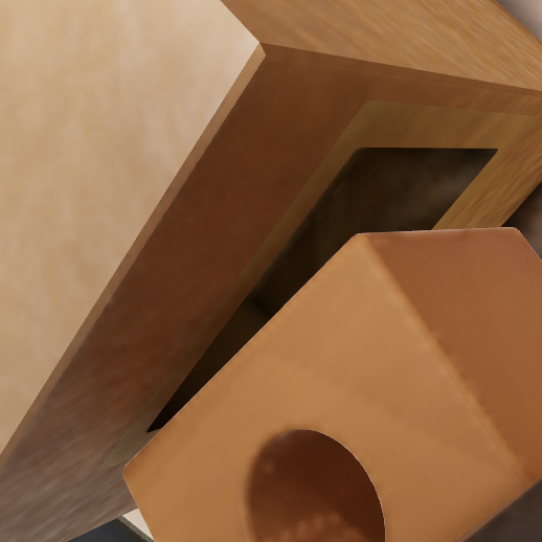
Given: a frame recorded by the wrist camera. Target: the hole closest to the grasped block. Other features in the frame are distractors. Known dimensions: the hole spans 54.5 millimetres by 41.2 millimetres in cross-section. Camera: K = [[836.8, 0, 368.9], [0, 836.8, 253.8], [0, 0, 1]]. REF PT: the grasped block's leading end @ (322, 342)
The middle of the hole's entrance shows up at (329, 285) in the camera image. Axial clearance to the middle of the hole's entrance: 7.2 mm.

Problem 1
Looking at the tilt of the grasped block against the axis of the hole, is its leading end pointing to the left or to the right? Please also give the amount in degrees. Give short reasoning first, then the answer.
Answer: Leading end at (322, 342)
20 mm back along its center line: (397, 465)
If it were straight, that would be at (413, 453)
The difference has a component of 20.0 px to the left
At about 7.51 px/mm, that's 20.0 / 7.51 = 2.7 mm
Its rear end leans asin(2.7 / 20) = 8° that way, so its leading end points to the right
=> right, 8°
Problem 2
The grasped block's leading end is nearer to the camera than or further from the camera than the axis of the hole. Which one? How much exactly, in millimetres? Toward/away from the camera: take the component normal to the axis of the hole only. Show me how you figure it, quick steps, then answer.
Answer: Leading end at (322, 342), hole at (329, 285)
Gap along the axis ≈ 7.2 mm
Pushed straight in, it lands at (291, 306)
Its miss has a component of 8.5 px nearer to the camera
Scale that way ≈ 2.16 px/mm
Offset = 8.5 / 2.16 = 3.9 mm
=> nearer, 3.9 mm
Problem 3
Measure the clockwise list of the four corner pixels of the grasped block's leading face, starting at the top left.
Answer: (357, 227), (515, 222), (300, 413), (116, 470)
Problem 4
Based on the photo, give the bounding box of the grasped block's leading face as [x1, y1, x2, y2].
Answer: [116, 222, 515, 470]
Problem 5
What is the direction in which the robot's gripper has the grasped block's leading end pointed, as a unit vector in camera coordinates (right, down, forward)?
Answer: [-0.53, -0.79, 0.32]
